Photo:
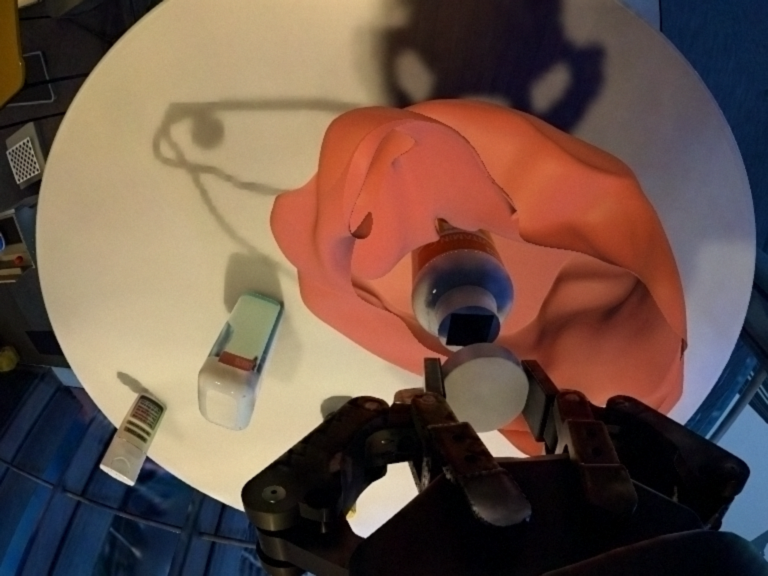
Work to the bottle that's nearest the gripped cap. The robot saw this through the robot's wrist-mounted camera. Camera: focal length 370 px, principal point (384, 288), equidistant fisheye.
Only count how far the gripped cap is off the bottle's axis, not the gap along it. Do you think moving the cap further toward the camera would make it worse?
No
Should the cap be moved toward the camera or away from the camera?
toward the camera
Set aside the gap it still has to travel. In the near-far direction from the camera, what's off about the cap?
It's too far from the camera.
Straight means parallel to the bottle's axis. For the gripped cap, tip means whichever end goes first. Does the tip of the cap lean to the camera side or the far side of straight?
It leans to the far side, by 18°.
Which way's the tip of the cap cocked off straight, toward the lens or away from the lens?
Away
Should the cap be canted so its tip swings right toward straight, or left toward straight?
Right
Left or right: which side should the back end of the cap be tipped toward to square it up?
Left
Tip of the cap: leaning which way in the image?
Left
